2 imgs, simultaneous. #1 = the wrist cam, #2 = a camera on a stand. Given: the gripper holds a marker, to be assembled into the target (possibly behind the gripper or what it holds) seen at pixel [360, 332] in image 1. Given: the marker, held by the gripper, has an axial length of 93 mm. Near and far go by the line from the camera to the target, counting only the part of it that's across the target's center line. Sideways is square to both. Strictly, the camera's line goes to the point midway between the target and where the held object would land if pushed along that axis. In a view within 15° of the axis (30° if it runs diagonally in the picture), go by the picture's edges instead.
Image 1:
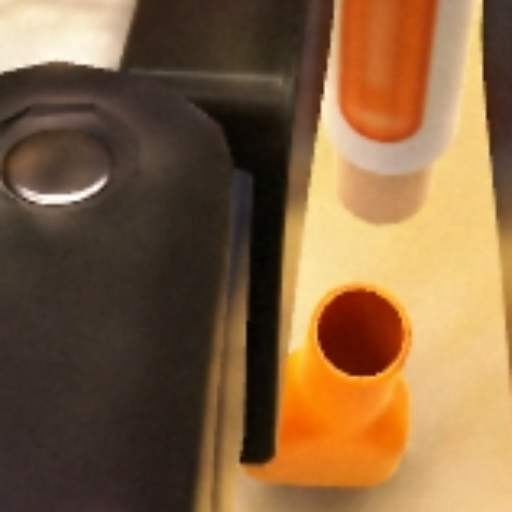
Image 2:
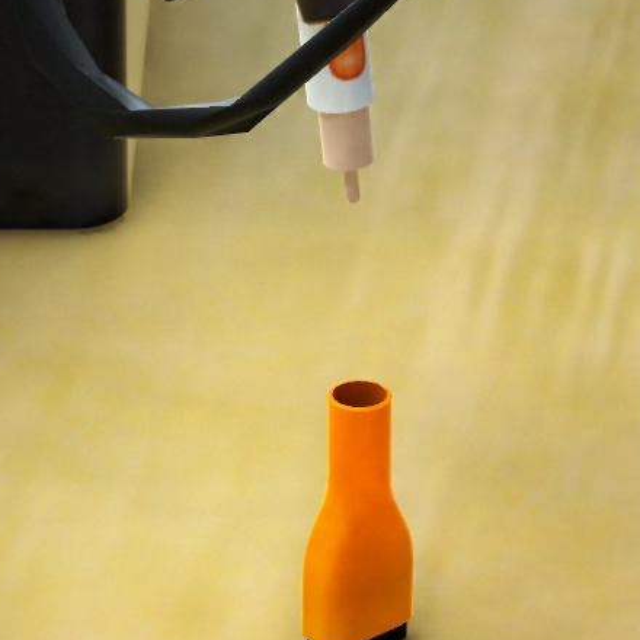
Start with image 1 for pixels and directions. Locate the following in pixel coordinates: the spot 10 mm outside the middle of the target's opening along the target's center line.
[373, 300]
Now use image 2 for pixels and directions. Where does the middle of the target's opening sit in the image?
[359, 394]
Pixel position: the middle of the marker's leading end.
[353, 203]
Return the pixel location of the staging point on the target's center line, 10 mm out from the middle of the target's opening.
[360, 339]
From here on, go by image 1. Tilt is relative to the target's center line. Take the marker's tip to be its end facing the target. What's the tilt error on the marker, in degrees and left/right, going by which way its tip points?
5° right
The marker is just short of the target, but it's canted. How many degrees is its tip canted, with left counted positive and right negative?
-5°
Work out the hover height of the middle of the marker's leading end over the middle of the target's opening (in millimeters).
35
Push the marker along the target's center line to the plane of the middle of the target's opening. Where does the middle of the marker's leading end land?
[333, 344]
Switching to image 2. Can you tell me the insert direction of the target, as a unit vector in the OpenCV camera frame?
[0.00, 0.88, 0.47]
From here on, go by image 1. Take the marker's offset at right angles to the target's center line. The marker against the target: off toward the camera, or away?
toward the camera
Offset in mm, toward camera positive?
2 mm
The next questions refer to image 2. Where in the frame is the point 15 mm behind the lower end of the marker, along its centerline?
[344, 115]
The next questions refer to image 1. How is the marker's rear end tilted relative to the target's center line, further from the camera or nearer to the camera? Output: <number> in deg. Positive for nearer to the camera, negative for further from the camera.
-2
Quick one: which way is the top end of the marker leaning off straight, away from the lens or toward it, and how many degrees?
Away from the lens, 2°
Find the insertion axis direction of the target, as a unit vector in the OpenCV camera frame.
[-0.11, 0.55, 0.83]
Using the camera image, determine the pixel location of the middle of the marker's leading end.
[377, 218]
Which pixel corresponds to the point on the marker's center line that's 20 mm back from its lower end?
[392, 104]
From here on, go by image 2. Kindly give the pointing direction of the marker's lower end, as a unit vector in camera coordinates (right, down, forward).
[0.09, 0.88, 0.46]
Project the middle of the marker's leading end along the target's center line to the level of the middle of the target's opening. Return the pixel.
[352, 402]
